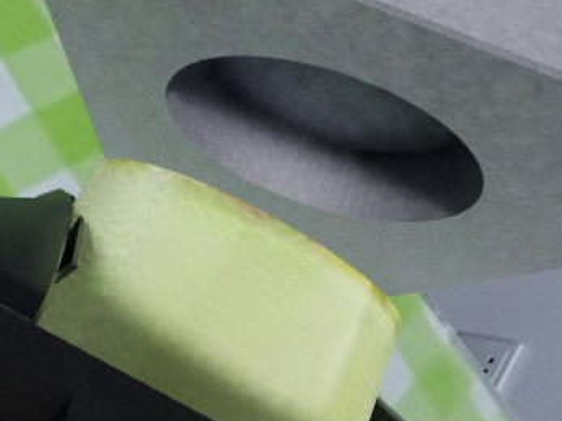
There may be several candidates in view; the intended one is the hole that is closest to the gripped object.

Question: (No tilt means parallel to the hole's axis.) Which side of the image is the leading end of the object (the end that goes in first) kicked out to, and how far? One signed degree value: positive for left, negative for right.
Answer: -6°
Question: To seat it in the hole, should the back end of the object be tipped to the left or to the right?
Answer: right
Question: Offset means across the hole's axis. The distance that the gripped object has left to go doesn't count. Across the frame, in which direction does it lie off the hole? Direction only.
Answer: left
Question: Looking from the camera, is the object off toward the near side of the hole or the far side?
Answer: Far side
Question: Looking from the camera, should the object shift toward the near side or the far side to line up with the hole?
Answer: Near side
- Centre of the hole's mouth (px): [309, 154]
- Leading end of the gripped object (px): [240, 249]
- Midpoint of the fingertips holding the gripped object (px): [188, 300]
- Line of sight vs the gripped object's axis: 79°
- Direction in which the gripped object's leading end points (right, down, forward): [0.46, -0.80, 0.39]
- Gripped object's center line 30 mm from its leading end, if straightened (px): [195, 370]
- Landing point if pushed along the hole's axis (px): [278, 147]
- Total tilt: 6°
